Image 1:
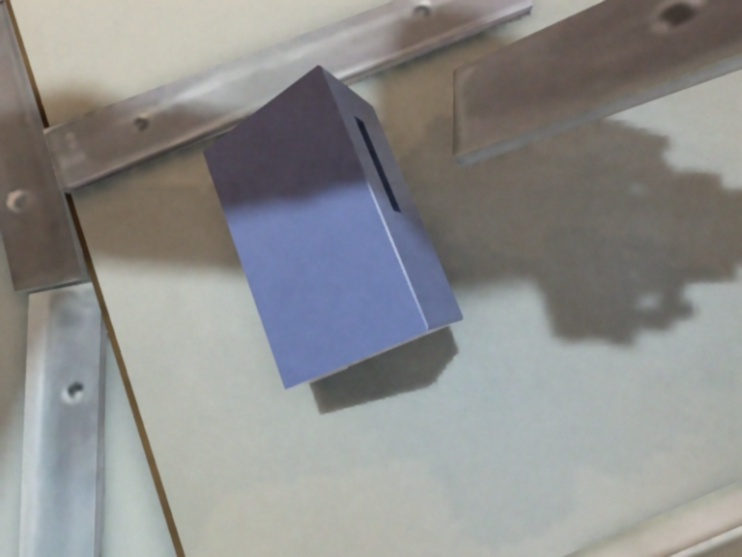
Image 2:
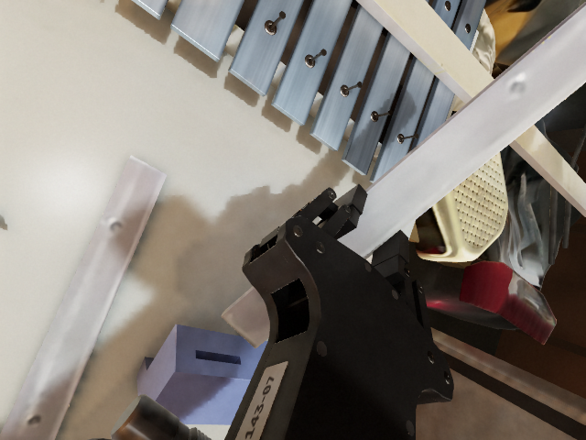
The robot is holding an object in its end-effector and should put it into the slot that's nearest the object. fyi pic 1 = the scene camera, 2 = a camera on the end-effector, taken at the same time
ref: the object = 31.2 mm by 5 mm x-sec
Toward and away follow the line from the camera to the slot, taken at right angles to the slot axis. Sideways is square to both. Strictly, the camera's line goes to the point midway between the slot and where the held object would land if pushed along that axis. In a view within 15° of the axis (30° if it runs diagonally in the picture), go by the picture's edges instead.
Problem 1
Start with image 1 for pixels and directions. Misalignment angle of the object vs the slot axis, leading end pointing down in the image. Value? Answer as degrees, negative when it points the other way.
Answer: -9
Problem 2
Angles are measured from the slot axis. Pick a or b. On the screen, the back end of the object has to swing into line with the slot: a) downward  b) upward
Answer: b
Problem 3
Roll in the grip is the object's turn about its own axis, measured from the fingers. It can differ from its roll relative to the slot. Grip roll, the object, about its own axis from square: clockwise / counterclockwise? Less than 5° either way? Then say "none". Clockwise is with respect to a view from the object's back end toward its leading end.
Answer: none
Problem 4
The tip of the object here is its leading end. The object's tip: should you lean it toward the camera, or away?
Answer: toward
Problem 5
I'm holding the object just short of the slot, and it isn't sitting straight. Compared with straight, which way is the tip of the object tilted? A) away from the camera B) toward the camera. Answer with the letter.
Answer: A
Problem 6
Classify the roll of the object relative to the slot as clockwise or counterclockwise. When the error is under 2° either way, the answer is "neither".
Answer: Clockwise
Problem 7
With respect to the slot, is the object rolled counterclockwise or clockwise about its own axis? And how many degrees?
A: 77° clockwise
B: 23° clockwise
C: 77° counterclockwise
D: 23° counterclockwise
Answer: B
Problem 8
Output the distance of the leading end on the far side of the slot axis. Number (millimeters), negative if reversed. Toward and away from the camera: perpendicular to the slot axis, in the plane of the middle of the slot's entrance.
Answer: -0.4
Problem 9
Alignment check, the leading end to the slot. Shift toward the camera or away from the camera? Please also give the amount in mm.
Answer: Away, 0.4 mm
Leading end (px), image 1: [453, 119]
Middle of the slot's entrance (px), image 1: [377, 164]
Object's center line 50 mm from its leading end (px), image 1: [659, 36]
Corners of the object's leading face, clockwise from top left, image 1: [447, 73], [454, 84], [459, 169], [452, 158]
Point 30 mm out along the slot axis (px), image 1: [467, 109]
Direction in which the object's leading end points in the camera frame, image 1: [-0.84, 0.20, 0.51]
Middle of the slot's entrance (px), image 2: [219, 357]
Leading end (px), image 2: [238, 331]
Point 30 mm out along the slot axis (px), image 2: [241, 326]
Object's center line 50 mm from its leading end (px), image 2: [295, 284]
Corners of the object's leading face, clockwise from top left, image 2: [221, 313], [256, 343], [255, 349], [219, 318]
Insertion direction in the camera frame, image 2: [-0.54, 0.79, 0.28]
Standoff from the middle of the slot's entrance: 25.6 mm
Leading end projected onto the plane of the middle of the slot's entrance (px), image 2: [219, 357]
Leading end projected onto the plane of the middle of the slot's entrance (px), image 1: [377, 165]
